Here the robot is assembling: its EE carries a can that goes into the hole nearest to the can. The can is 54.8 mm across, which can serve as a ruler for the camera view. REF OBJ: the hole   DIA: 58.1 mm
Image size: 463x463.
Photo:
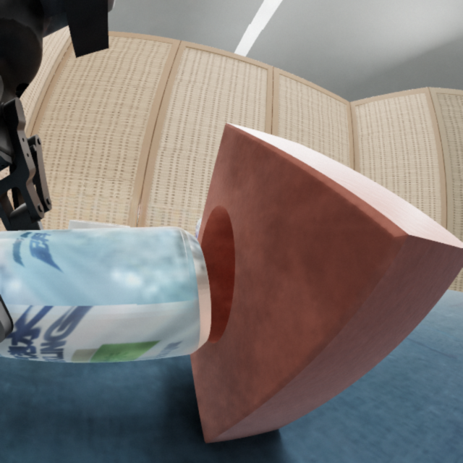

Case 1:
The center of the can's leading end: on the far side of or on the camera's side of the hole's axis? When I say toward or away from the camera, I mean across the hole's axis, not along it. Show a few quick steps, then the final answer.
Leading end at [194, 289], hole at [210, 273]
Gap along the axis ≈ 5.7 mm
Pushed straight in, it lands at [207, 289]
Its miss has a component of 2.9 px away from the camera
Scale that way ≈ 0.56 px/mm
Offset = 2.9 / 0.56 = 5.2 mm
So: Far side
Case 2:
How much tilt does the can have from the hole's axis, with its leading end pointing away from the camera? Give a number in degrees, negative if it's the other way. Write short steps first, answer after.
Leading end at [194, 289]
50 mm back along its center line: [80, 295]
If it were straight, that would be at [81, 278]
The difference has a component of 1.6 px towards the camera
At about 0.69 px/mm, that's 1.6 / 0.69 = 2.3 mm
Its rear end leans asin(2.3 / 50) = 3° that way, so its leading end points away from the camera
So: 3
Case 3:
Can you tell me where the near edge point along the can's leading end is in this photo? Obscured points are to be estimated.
[211, 292]
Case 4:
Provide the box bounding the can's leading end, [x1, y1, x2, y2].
[183, 233, 212, 344]
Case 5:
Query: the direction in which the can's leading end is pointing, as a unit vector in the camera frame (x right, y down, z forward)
[0.92, -0.02, 0.39]
